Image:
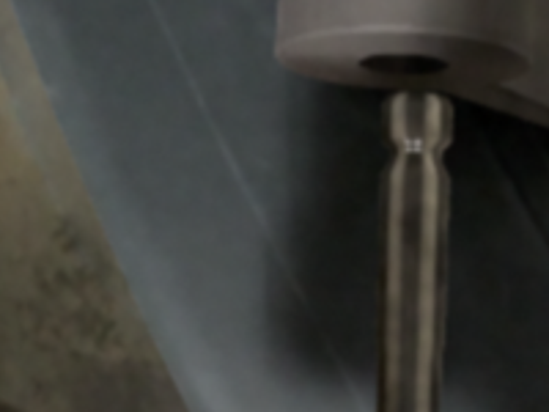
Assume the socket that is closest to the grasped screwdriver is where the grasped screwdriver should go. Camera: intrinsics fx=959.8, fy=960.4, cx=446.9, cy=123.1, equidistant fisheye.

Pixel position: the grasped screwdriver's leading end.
[417, 96]
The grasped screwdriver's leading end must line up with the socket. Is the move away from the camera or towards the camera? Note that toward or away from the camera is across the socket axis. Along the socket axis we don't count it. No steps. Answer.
away
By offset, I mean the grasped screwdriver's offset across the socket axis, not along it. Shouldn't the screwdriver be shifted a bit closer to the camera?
No
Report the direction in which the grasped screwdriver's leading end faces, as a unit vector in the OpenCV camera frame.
[0.03, -0.99, 0.12]
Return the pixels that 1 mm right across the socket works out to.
8.5
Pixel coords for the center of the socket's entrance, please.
[403, 64]
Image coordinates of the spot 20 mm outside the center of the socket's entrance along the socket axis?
[398, 235]
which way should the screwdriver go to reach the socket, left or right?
left
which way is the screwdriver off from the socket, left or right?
right
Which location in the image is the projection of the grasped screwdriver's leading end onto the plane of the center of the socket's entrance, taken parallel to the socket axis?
[418, 57]
